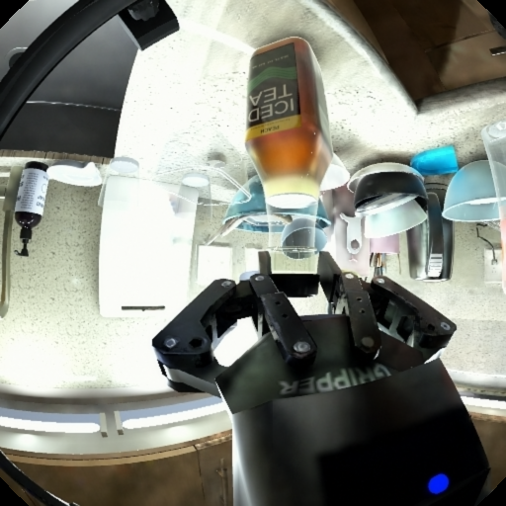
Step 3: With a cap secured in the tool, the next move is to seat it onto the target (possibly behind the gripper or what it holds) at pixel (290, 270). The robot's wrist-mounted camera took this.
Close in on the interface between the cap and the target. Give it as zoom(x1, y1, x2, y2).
zoom(240, 220, 350, 330)
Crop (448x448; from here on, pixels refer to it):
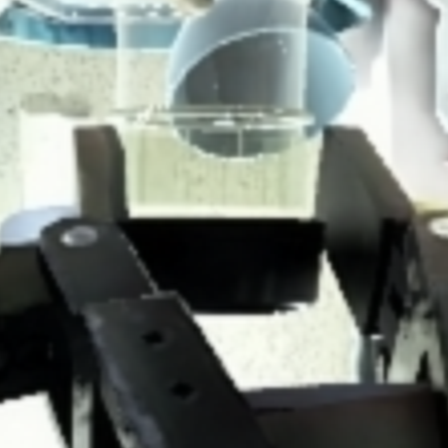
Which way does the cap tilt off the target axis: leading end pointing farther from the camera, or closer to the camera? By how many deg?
farther, 4°
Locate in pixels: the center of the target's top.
(206, 205)
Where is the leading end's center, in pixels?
(216, 220)
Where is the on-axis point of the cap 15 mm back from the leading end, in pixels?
(214, 303)
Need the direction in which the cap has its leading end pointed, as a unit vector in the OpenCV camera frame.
[0.03, -0.99, 0.12]
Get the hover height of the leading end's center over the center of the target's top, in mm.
2.6 mm
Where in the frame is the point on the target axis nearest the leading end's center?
(206, 220)
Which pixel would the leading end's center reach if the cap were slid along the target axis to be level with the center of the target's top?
(216, 205)
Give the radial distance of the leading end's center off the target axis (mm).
1.7 mm
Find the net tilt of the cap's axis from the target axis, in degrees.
4°
